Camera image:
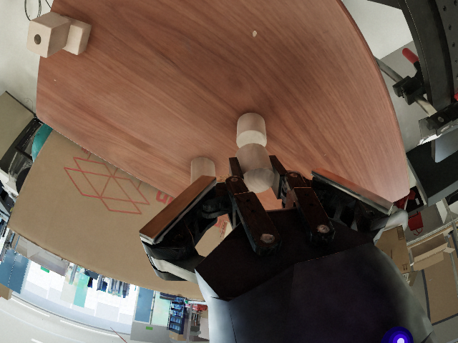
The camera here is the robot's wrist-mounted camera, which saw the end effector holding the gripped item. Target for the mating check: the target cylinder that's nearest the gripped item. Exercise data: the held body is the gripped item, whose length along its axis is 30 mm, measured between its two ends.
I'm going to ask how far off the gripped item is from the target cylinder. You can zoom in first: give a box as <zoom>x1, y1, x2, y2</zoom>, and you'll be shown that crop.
<zoom>200, 110, 300, 210</zoom>
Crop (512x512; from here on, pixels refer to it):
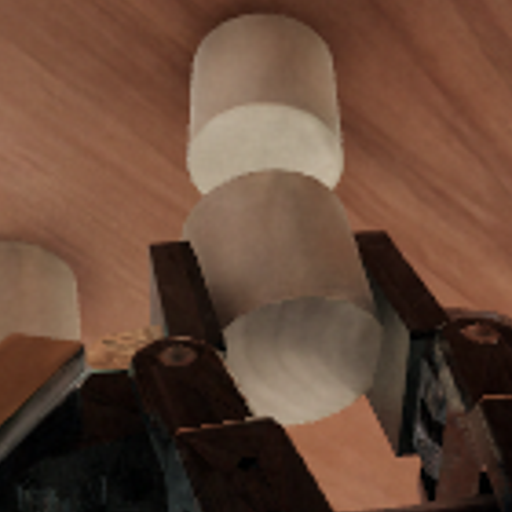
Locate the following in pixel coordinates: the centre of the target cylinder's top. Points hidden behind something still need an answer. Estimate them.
(265, 165)
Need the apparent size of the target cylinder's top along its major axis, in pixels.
156 px
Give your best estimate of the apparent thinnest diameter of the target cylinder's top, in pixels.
115 px
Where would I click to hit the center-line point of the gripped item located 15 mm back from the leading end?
(280, 296)
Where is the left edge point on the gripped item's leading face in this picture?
(180, 246)
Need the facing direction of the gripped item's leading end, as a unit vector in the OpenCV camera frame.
[-0.09, -0.70, 0.71]
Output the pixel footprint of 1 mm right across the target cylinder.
5.4
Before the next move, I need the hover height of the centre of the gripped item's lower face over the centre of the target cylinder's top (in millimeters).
19.9 mm
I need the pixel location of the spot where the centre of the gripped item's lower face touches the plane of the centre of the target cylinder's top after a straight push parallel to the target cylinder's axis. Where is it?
(263, 157)
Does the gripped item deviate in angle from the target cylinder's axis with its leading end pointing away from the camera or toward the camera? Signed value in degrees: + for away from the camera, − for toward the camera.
6
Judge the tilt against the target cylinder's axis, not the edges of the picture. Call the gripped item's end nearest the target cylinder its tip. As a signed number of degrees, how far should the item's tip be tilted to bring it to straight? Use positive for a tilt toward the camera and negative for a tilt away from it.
+6°
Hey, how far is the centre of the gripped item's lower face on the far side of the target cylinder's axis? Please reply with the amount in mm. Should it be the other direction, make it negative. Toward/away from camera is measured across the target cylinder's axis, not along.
-1.9
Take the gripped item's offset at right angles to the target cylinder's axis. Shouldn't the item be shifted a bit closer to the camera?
No
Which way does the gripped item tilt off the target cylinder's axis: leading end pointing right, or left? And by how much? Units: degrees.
left, 9°
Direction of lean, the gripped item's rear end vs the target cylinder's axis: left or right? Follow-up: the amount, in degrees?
right, 9°
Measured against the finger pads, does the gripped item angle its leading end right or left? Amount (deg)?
0°
